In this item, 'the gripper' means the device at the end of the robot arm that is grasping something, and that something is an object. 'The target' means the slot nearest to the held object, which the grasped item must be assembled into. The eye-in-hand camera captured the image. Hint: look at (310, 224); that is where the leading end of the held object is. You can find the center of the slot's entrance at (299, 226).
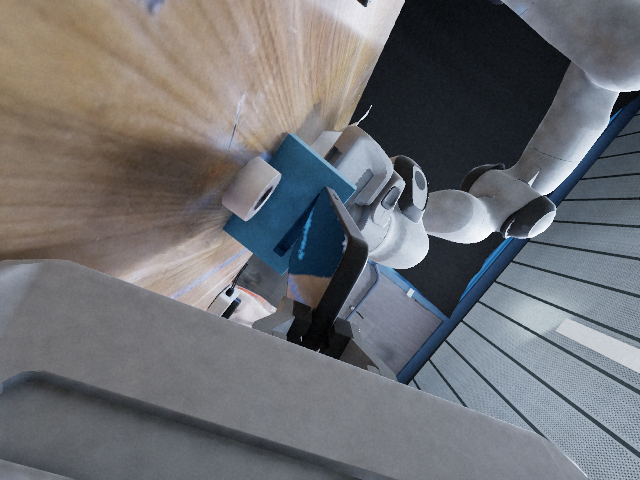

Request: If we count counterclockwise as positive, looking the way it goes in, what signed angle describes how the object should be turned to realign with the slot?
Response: -13°

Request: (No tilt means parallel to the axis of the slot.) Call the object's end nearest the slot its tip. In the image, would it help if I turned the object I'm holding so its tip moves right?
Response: Yes

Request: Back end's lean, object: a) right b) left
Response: a

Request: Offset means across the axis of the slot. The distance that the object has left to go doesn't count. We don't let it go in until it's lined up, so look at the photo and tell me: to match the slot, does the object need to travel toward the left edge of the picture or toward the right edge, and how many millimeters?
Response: Toward the left edge, 15 mm

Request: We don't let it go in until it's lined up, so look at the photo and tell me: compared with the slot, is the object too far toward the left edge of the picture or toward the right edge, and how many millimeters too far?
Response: Toward the right edge, 15 mm

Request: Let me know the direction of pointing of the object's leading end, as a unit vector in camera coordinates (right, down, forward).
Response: [-0.06, -0.32, 0.94]

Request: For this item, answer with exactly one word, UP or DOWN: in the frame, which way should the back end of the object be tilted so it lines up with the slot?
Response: DOWN

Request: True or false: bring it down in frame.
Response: True

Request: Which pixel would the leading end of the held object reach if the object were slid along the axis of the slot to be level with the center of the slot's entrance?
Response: (313, 220)

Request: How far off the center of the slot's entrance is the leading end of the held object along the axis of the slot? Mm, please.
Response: Unclear from this far: about 0 to 18 mm. A closer look would settle it.

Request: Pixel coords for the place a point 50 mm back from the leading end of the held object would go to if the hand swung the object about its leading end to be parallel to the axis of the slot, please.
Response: (299, 242)

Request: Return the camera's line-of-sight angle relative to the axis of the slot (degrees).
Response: 22°

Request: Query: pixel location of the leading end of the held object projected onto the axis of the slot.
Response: (296, 230)

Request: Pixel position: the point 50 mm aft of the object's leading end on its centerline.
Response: (312, 240)
